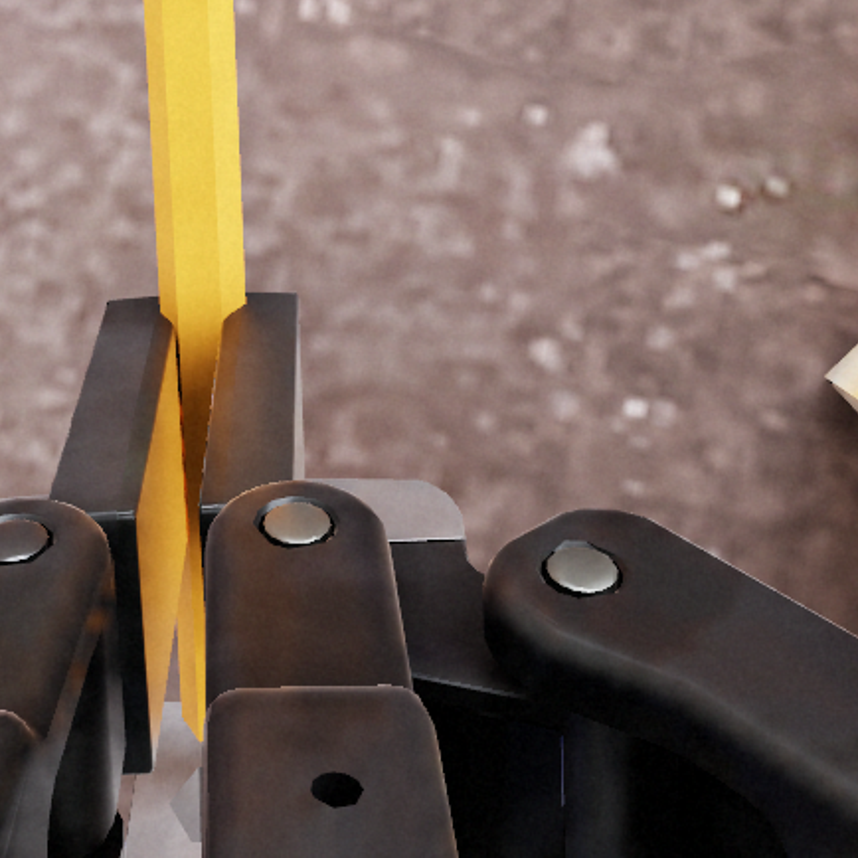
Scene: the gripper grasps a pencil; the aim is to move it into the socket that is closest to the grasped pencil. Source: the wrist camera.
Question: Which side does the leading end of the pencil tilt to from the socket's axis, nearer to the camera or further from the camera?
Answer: Nearer
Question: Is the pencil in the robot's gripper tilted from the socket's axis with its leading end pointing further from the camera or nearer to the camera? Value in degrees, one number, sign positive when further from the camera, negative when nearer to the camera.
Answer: -2
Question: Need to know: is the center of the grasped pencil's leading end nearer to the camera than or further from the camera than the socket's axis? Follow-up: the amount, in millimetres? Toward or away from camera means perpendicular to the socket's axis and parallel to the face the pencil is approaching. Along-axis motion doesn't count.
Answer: 4.1 mm further
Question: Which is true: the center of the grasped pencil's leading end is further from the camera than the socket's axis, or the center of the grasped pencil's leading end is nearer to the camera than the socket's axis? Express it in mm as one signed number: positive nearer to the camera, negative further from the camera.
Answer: -4.1
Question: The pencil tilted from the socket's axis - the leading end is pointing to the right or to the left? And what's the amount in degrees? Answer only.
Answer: 1 deg right
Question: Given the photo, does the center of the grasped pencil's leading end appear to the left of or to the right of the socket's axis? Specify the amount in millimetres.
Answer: 0.3 mm right
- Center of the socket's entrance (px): [221, 803]
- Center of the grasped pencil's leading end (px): [222, 715]
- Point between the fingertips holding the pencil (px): [209, 396]
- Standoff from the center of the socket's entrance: 6.2 mm
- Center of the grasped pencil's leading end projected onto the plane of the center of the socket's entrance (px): [223, 769]
